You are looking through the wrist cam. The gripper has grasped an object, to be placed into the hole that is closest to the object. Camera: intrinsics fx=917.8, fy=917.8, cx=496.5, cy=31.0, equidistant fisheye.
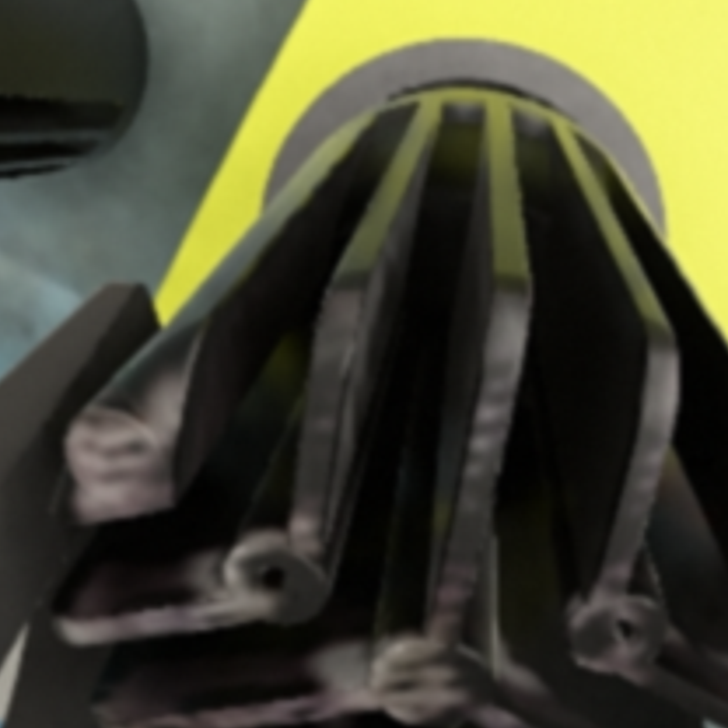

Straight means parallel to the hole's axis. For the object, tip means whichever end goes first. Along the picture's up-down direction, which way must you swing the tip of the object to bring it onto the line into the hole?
Downward
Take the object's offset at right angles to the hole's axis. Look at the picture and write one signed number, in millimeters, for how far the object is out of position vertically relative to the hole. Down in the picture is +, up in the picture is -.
+0.9 mm
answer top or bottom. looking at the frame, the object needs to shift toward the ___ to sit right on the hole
top
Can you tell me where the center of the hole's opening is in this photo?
(462, 244)
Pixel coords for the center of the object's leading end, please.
(461, 282)
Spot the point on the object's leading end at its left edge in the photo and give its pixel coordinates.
(269, 277)
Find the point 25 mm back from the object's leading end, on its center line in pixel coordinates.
(456, 351)
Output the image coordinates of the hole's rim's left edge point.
(297, 242)
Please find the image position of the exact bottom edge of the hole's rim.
(463, 401)
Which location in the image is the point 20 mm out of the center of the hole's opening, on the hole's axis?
(462, 271)
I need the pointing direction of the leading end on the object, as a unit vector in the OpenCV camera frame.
[-0.02, -0.02, 1.00]
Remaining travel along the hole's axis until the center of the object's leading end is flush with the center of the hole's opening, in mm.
Can't tell exactly from nearly end-on: about 18 to 32 mm. A look from the side would help.
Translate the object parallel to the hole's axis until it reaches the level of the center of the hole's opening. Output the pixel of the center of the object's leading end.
(462, 250)
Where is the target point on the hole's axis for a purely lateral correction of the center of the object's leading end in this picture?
(462, 275)
